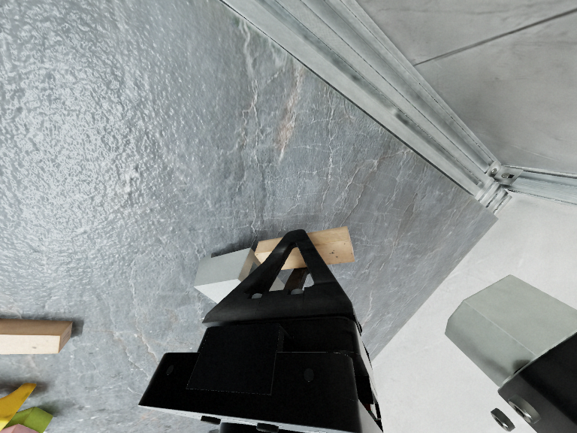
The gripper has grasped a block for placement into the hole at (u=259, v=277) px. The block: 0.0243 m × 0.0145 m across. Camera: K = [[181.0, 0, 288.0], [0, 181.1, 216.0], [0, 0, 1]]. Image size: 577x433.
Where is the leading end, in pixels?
(262, 256)
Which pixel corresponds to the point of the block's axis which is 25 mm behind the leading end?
(288, 252)
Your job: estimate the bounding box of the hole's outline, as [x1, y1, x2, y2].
[247, 261, 269, 294]
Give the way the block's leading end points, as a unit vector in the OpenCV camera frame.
[-0.92, 0.20, 0.34]
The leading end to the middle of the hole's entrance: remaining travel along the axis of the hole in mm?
3.0 mm
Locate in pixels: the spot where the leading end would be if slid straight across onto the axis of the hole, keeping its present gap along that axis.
(262, 277)
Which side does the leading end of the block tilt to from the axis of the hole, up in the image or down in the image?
Up
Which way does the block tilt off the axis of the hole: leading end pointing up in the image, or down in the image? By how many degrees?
4 degrees up
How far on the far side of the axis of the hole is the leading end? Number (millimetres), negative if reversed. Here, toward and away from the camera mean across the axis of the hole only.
+5.2
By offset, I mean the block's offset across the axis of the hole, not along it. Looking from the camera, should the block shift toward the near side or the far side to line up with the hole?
Near side
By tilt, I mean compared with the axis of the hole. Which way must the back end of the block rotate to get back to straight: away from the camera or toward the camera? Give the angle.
Toward the camera, 7°
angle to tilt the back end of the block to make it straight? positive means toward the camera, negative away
+7°
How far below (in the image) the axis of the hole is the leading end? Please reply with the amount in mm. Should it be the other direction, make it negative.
-16.9
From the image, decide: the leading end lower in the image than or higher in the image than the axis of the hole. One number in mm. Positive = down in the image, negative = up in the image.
-16.9
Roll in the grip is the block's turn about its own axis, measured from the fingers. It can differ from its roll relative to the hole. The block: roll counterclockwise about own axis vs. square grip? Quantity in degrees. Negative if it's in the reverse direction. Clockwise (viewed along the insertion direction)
0
